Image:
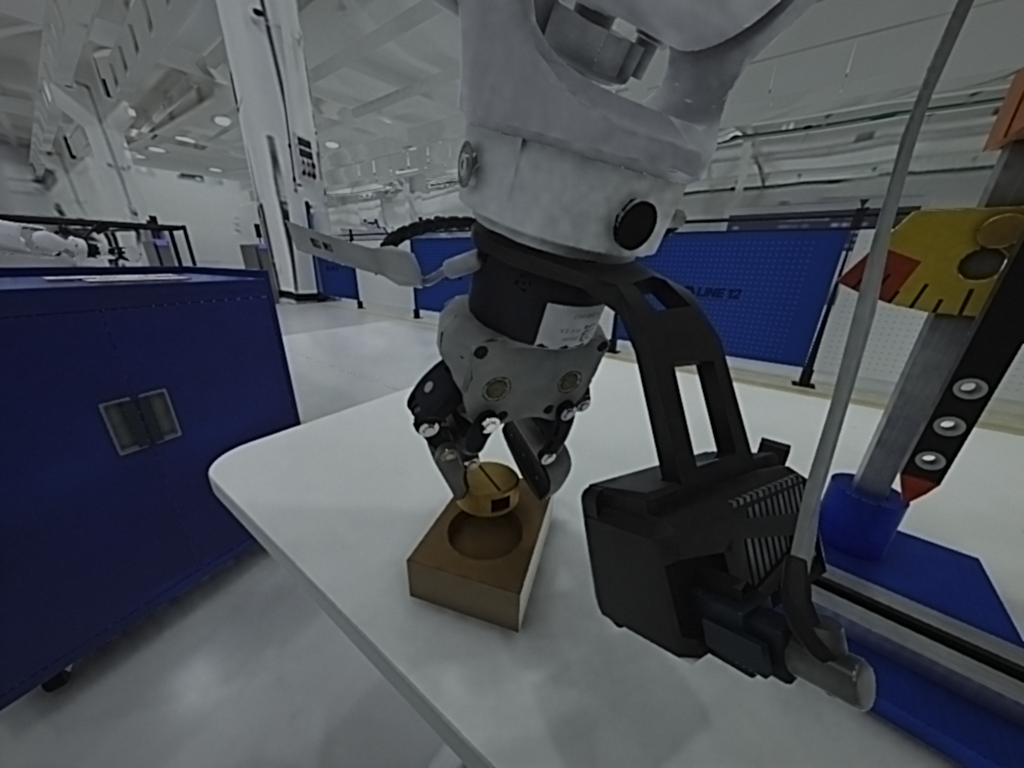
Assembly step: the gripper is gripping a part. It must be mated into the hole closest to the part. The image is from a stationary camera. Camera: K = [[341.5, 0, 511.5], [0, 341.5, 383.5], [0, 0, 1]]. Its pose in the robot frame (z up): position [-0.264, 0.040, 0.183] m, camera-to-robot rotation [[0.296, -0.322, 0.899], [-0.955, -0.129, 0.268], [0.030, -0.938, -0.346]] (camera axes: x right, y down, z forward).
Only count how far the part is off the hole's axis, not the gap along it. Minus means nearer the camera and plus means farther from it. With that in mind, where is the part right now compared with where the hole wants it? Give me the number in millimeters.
+18 mm
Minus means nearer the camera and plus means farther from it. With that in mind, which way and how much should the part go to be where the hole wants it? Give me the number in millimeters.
-18 mm
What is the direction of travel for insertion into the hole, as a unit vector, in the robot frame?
[0.00, 0.00, -1.00]
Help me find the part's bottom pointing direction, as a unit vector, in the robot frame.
[-0.07, -0.01, -1.00]
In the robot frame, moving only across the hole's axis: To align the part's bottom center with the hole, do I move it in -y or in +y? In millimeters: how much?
-y, 5 mm
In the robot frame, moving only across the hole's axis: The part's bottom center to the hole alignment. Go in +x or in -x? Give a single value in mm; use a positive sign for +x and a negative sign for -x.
-17
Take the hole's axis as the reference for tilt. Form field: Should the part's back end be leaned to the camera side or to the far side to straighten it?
The back end should be leaned 4° to the camera side.
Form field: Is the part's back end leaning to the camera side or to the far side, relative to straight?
The back end leans 4° to the far side.
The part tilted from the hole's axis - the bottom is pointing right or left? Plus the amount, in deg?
Left, 1°
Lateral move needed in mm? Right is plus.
-1 mm
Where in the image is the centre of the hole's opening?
(485, 529)
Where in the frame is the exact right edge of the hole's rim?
(523, 528)
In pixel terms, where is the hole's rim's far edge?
(485, 503)
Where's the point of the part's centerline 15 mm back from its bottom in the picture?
(487, 477)
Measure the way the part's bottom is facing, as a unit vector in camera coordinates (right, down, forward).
[-0.04, 0.96, 0.28]
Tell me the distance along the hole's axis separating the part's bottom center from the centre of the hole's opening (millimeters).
9 mm
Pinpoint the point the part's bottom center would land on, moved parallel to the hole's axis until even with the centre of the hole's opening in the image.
(487, 508)
